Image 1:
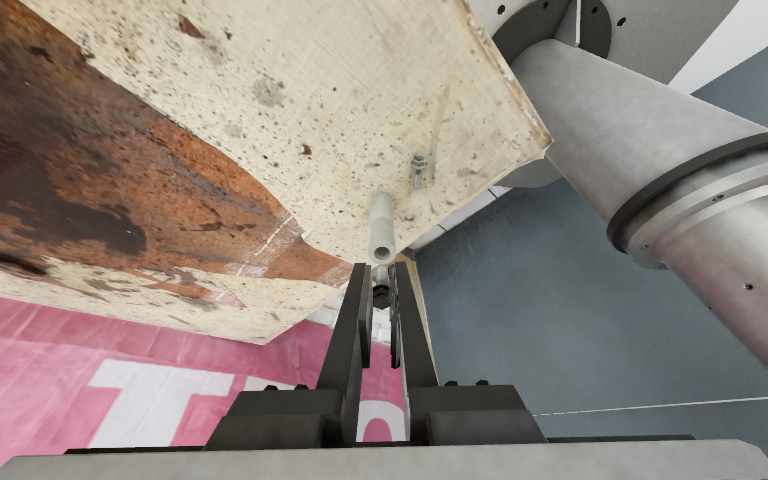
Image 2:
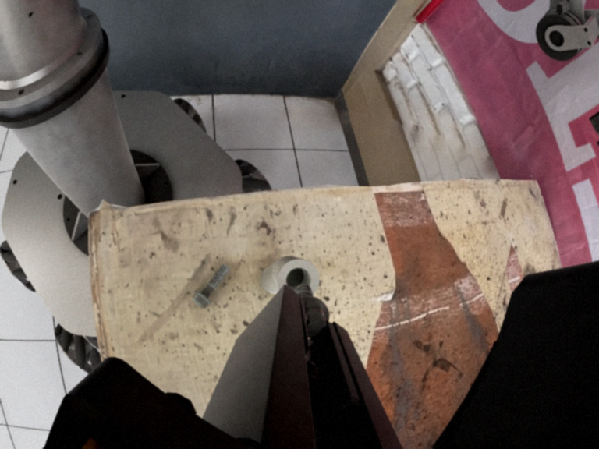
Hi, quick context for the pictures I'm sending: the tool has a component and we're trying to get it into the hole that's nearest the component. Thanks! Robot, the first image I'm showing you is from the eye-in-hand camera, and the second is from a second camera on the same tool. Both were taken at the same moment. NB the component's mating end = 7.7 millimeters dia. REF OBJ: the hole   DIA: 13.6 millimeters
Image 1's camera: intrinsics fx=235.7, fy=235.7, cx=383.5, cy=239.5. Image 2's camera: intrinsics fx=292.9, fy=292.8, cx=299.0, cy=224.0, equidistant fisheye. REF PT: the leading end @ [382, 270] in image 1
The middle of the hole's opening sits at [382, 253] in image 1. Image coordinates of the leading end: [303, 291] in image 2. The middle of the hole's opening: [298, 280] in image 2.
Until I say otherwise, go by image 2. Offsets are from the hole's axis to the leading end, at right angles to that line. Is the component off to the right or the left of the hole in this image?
The left
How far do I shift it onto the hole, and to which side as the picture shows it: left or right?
1.7 mm to the right
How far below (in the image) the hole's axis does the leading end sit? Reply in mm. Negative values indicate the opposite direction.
2.4
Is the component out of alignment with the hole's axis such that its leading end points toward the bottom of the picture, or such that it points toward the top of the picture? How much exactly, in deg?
up, 8.3 degrees
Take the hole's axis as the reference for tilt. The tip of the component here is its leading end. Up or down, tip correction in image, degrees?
Down 8.3°
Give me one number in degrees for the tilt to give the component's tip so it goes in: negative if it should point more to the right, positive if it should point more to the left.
+6.3°
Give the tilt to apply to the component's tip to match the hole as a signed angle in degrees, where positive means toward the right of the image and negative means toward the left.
-6.3°
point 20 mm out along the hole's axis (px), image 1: [382, 269]
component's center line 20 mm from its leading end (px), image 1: [381, 285]
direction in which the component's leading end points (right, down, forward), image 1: [0.00, -0.38, 0.93]
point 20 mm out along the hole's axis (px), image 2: [304, 285]
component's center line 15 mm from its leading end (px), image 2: [305, 302]
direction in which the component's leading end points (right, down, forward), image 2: [-0.04, -0.07, 1.00]
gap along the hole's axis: 25.1 mm
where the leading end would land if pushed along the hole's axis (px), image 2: [295, 284]
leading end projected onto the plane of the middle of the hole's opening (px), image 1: [381, 250]
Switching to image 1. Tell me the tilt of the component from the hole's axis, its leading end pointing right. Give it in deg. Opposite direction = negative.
0.5
